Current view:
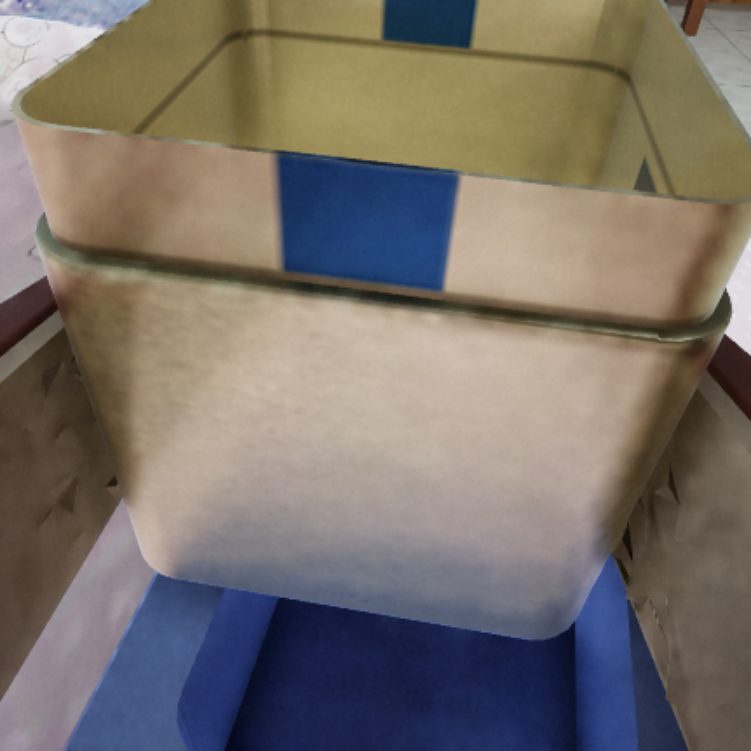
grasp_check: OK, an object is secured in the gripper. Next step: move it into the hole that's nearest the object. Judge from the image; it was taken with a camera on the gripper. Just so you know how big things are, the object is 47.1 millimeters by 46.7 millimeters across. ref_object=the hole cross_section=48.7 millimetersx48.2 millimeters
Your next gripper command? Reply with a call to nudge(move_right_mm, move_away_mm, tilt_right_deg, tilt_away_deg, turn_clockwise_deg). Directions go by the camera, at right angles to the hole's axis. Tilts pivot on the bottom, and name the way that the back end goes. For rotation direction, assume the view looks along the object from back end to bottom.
nudge(7.9, -12.2, -1, 2, 4)
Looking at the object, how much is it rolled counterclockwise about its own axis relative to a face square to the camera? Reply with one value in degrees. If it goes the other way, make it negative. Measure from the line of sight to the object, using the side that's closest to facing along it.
-4.7
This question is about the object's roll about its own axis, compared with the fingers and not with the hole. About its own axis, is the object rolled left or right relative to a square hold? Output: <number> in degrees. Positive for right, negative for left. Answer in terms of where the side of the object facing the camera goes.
-5.3
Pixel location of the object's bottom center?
[379, 430]
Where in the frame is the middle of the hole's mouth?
[428, 585]
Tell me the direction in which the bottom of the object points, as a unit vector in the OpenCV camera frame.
[-0.05, 0.76, 0.64]
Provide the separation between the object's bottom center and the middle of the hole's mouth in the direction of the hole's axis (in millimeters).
13.9
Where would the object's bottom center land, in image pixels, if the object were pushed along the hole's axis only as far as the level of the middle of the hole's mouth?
[376, 496]
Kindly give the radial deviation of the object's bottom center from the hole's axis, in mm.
14.5
